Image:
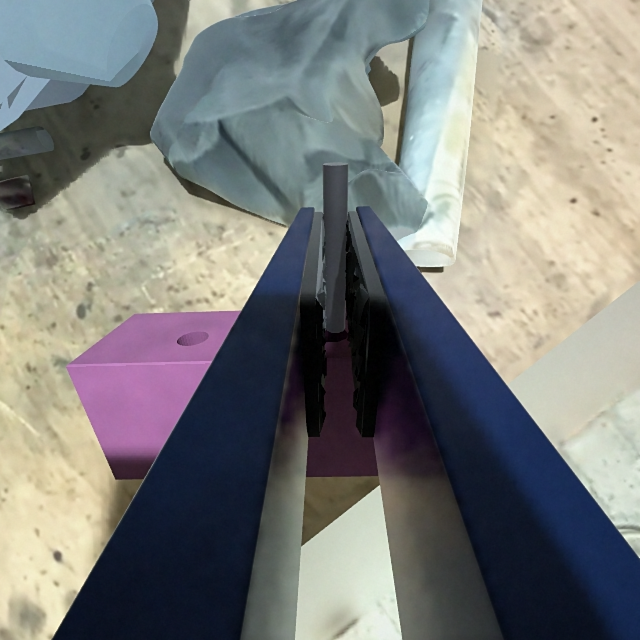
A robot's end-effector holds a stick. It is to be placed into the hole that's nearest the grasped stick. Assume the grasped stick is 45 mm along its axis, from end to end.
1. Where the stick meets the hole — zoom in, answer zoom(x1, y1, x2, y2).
zoom(260, 220, 410, 370)
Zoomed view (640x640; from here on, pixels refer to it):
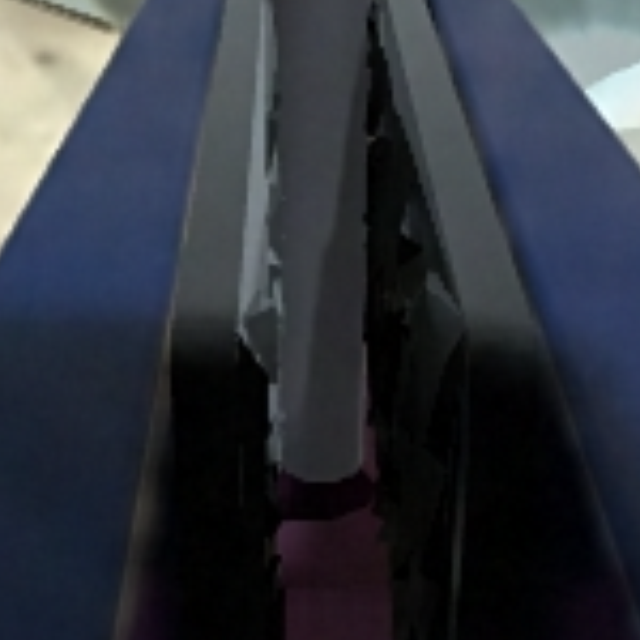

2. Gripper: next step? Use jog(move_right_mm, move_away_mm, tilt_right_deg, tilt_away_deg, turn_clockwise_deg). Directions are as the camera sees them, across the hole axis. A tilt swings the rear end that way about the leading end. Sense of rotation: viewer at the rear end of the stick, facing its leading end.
jog(-0.9, -3.2, -1, 7, 0)

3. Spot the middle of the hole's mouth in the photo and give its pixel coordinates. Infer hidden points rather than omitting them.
(309, 488)

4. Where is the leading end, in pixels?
(321, 459)

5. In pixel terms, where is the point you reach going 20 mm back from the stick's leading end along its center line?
(321, 195)

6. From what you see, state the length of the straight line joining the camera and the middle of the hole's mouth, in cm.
9.6 cm

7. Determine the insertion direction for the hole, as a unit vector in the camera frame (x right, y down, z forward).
[0.04, 0.91, 0.42]

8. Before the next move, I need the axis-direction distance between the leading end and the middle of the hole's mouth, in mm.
0.7

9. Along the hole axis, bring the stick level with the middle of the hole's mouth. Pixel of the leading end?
(321, 467)

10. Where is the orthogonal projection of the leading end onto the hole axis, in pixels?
(309, 480)

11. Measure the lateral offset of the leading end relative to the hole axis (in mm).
3.3
